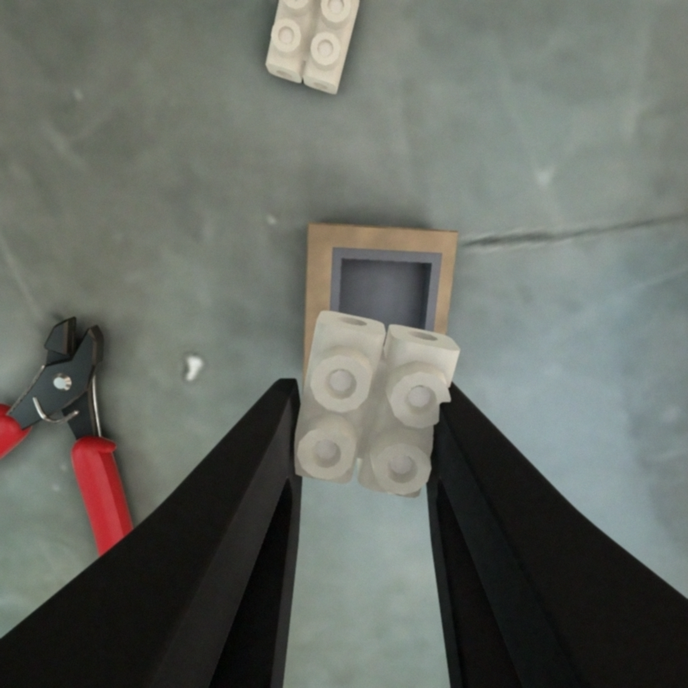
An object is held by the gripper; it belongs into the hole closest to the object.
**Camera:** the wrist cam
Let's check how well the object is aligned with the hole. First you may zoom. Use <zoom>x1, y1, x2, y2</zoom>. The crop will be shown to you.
<zoom>170, 170, 520, 520</zoom>
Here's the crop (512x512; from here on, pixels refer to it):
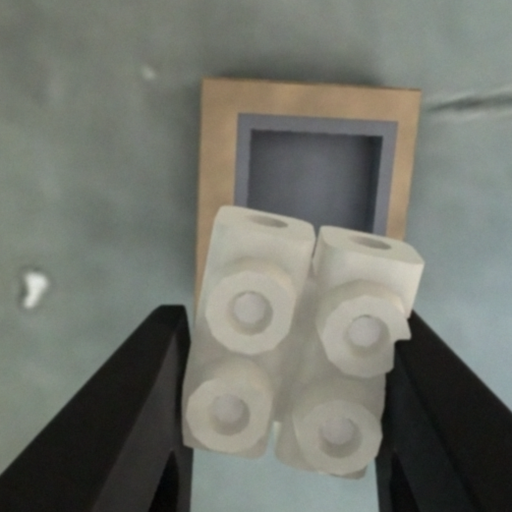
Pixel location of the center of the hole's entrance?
(311, 205)
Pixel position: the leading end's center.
(292, 322)
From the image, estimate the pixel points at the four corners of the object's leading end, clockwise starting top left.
(224, 203), (406, 241), (355, 430), (186, 396)
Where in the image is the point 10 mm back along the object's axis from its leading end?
(294, 357)
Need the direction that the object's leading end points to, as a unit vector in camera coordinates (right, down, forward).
[0.04, -0.25, 0.97]
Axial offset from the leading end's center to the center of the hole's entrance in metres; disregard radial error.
Unclear from nearly end-on: probably 0.040 to 0.053 m. A look from the side would settle it.
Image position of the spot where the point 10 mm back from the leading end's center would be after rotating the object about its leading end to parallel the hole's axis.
(300, 358)
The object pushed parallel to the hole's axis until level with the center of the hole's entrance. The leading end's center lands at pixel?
(272, 223)
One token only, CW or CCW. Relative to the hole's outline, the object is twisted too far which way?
CW
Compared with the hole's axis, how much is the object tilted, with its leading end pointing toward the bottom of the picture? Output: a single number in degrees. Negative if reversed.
1
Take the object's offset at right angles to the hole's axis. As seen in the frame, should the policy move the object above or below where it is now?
Above
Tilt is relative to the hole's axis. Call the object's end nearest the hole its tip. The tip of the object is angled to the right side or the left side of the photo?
It is angled to the right side.
